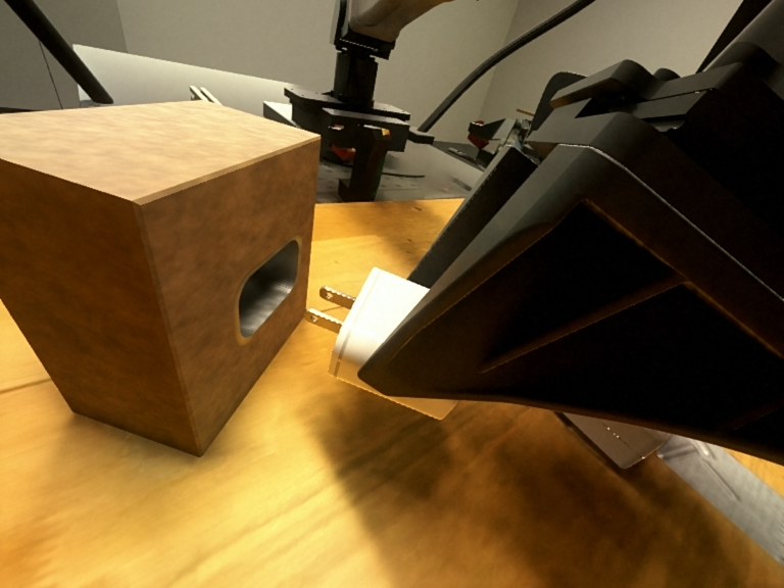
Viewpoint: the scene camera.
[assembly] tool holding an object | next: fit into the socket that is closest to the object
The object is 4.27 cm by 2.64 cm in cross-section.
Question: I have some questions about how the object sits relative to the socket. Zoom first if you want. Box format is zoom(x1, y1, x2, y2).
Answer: zoom(120, 120, 440, 440)
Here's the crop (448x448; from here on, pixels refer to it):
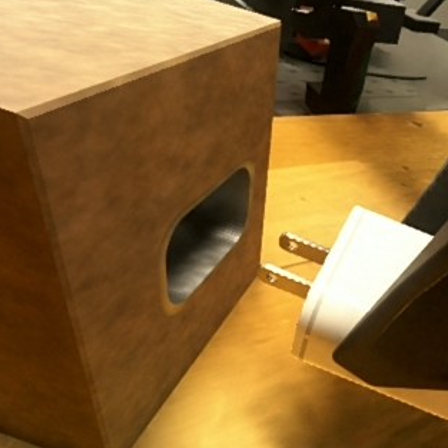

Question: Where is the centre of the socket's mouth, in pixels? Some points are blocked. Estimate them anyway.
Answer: [213, 231]

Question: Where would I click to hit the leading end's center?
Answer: [269, 253]

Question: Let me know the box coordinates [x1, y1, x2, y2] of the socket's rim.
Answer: [165, 167, 249, 304]

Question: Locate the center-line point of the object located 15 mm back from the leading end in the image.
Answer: [321, 275]

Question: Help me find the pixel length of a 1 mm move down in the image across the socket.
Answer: 3.6

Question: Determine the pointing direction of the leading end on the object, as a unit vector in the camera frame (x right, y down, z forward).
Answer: [-0.93, -0.37, 0.01]

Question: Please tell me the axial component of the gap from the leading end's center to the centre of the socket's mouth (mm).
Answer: 18.5

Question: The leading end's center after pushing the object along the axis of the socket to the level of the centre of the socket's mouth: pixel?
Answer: [204, 232]

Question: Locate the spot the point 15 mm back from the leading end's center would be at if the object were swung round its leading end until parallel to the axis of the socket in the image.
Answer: [322, 271]

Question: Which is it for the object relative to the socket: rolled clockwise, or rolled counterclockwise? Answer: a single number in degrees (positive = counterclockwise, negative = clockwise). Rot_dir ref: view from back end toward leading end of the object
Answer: +9

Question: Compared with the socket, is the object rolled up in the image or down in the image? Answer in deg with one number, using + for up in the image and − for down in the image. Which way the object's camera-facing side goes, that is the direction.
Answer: -9

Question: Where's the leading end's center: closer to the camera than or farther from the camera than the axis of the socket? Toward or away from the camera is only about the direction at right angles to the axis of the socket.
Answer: Closer

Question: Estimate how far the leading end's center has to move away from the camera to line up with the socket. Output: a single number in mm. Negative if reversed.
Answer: +5.2

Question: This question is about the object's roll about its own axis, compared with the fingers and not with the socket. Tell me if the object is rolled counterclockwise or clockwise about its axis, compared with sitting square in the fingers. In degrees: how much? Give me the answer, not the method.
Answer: 16° counterclockwise

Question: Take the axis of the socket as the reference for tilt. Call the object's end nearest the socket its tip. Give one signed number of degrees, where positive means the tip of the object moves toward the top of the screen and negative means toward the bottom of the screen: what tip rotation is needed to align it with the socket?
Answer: -4

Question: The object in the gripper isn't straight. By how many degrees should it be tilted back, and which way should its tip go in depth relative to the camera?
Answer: 2°, tip away from the camera
